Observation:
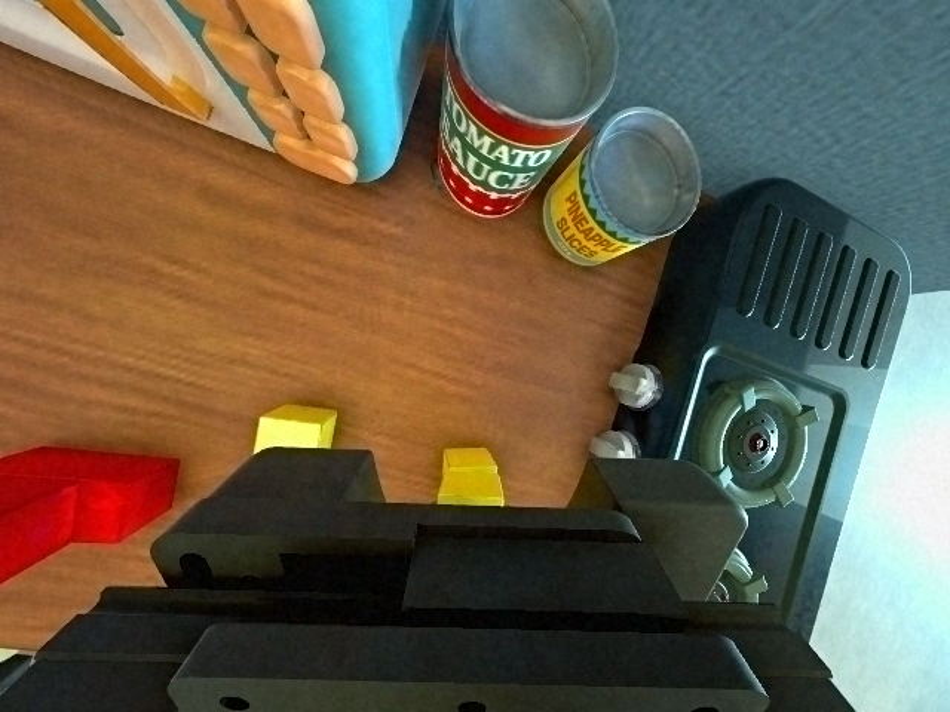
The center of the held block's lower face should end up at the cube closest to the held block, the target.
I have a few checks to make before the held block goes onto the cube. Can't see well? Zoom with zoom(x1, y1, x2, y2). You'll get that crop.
zoom(360, 390, 510, 540)
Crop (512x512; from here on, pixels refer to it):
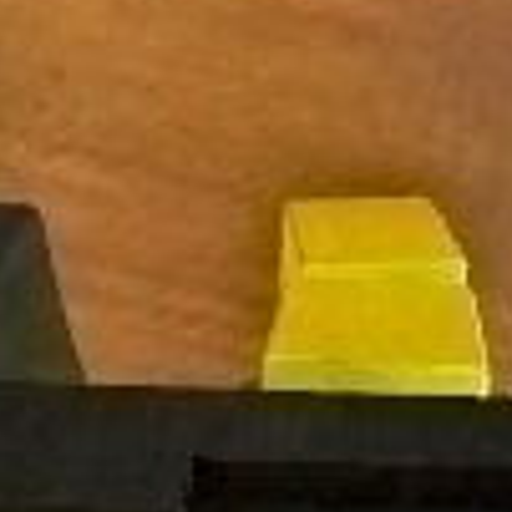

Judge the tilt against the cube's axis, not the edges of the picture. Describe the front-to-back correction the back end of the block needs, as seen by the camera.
Leaning away from the camera

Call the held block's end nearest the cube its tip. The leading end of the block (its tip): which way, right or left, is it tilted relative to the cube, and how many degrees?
Right, 9°

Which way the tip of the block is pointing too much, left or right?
It points too much to the right.

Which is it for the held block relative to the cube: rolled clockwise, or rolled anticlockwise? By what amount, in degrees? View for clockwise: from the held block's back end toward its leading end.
clockwise, 1 deg
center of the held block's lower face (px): x=373, y=371
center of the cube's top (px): x=381, y=348
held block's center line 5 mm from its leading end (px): x=372, y=386
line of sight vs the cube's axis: 30 deg
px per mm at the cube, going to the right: 6.1
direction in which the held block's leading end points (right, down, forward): [-0.01, 0.04, 1.00]
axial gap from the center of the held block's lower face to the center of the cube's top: 0.60 cm
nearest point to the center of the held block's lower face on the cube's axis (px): x=388, y=367
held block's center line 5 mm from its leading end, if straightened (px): x=378, y=388
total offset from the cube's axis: 0.26 cm
